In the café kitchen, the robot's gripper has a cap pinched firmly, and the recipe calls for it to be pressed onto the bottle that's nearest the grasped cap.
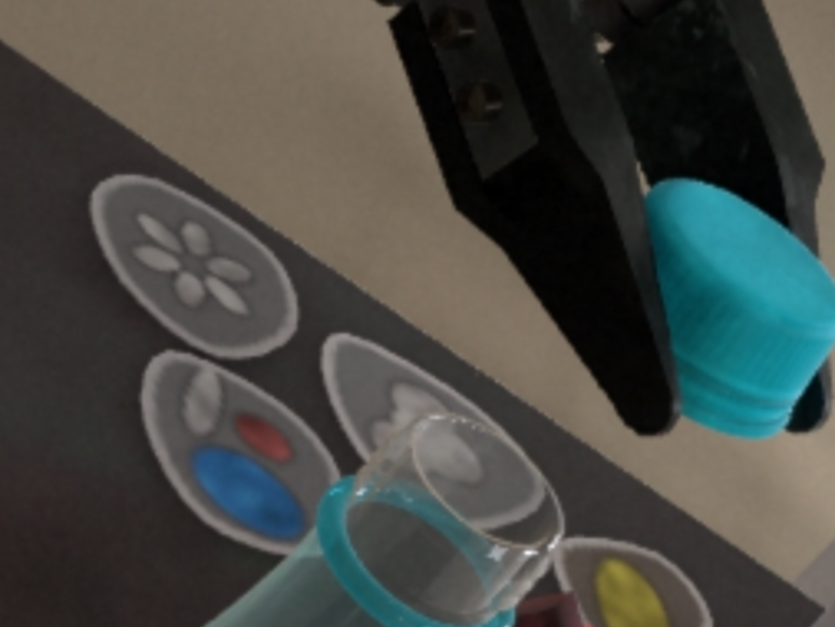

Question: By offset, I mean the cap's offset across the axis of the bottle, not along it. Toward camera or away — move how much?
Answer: 12 mm toward the camera.
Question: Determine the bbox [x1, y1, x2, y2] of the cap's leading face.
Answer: [570, 270, 784, 441]
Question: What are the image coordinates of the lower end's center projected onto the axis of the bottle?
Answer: [601, 344]
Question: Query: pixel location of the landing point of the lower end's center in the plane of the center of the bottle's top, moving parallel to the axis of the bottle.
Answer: [563, 488]
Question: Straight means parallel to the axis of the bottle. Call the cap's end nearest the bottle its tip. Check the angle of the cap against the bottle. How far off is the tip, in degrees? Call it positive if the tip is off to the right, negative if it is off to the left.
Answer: +4°
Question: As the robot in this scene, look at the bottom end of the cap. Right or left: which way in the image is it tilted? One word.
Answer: right
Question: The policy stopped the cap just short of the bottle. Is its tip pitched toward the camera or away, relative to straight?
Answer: Its tip is pitched toward the camera.
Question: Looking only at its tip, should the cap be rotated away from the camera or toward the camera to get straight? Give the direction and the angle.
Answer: Away from the camera, 3°
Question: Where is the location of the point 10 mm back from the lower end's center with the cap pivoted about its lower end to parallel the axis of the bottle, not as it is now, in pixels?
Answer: [726, 299]
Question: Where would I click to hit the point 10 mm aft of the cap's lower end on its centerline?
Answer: [722, 294]
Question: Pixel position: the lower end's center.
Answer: [678, 354]
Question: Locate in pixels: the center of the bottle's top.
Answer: [485, 482]
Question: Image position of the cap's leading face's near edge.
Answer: [646, 394]
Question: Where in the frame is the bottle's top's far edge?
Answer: [516, 447]
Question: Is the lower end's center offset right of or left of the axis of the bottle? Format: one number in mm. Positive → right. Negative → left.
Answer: 8
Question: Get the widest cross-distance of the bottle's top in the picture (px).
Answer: 190
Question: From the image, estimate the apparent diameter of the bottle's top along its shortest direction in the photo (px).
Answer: 94
